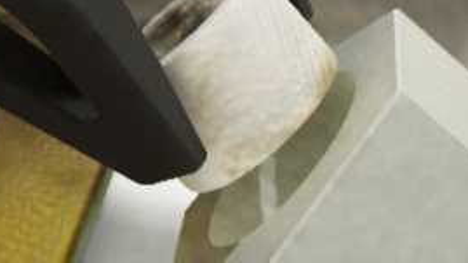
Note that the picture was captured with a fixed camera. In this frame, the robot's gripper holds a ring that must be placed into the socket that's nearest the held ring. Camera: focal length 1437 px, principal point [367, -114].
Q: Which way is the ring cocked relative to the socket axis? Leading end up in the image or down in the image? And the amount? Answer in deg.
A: down, 8 degrees

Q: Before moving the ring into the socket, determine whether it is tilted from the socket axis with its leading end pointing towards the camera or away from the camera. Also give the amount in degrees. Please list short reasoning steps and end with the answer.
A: If it were straight, the ring would be seen about 75° from end-on
It's seen about 73° from end-on
Its tail end leans 75 - 73 = 2° towards the camera, so its leading end points away from the camera
So: away, 2 degrees

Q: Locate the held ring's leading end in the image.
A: [263, 122]

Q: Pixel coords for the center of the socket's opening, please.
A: [281, 156]

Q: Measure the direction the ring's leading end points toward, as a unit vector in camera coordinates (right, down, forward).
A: [0.62, 0.75, 0.22]

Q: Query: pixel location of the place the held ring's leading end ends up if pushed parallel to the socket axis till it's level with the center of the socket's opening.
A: [287, 143]

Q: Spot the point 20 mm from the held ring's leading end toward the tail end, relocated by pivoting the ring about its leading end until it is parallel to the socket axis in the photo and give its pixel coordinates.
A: [162, 37]
